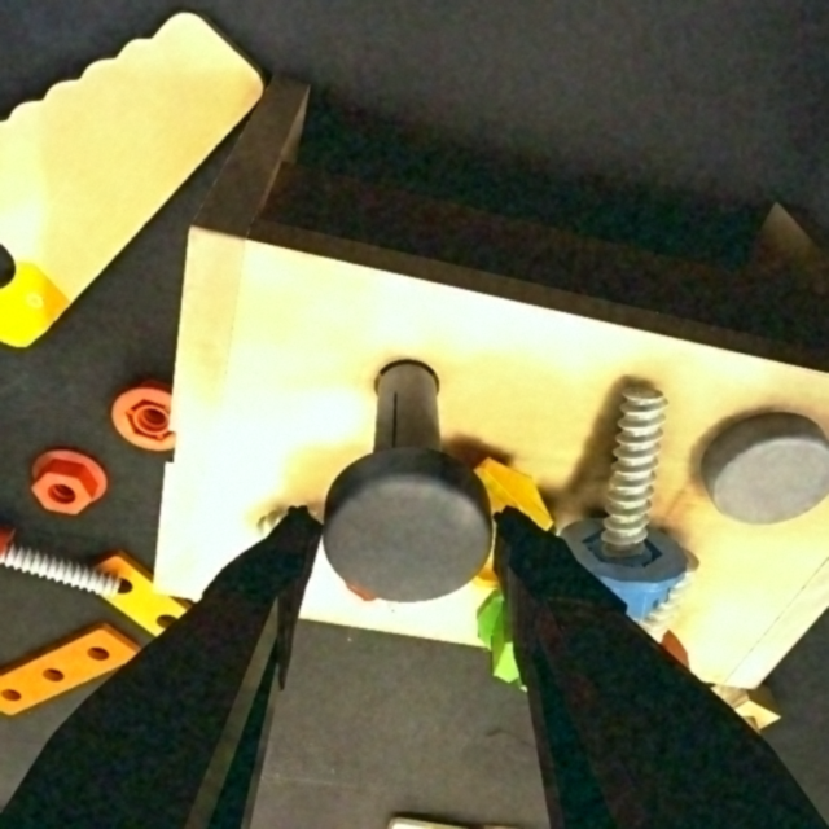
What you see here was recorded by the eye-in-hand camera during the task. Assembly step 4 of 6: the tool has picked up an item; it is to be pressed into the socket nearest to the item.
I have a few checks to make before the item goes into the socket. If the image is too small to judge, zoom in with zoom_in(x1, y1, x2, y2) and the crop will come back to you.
zoom_in(280, 280, 550, 550)
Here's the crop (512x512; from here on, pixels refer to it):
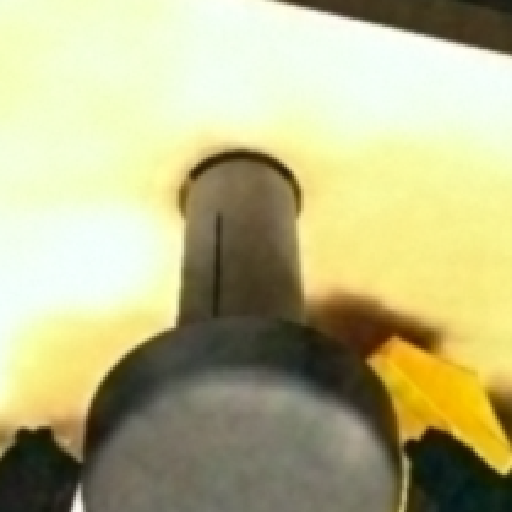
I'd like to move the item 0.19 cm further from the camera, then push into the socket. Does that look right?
No. Tilt the item's tail end 3° further from the camera, pivoting on its leading end. Then make that move, and slide it straight in.
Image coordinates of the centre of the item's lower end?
(241, 205)
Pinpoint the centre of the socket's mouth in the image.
(240, 201)
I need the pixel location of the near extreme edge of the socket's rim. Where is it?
(240, 150)
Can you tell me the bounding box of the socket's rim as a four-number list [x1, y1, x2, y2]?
[178, 150, 301, 250]
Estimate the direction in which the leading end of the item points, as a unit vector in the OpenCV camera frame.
[-0.01, -0.57, 0.82]
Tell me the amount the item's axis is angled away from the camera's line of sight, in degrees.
33°
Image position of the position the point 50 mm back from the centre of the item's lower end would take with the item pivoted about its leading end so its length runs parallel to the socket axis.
(242, 488)
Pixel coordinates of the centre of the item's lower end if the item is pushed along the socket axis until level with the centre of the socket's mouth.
(241, 189)
